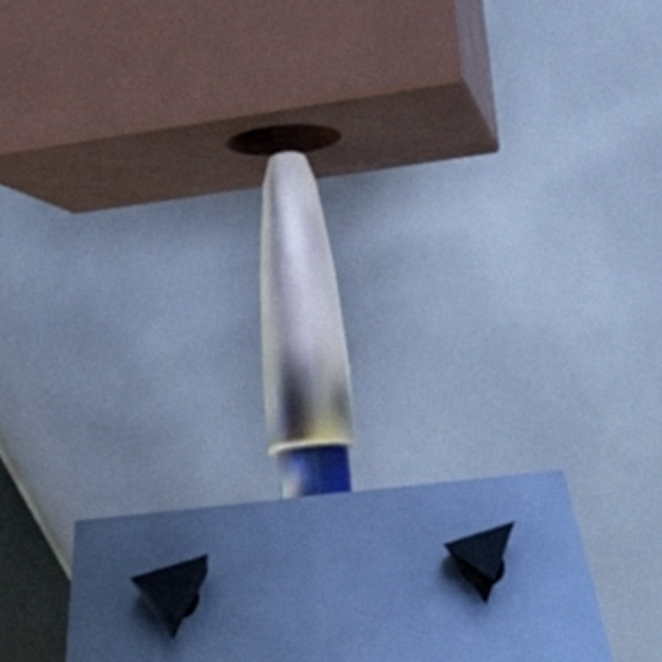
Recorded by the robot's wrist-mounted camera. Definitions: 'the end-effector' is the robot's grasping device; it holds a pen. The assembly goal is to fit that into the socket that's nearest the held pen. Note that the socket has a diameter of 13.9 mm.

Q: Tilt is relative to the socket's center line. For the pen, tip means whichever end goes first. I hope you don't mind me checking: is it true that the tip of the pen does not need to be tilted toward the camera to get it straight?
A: No
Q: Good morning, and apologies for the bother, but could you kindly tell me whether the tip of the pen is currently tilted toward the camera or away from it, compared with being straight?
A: Away
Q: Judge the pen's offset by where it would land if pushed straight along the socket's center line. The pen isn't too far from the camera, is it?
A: Yes, it is.
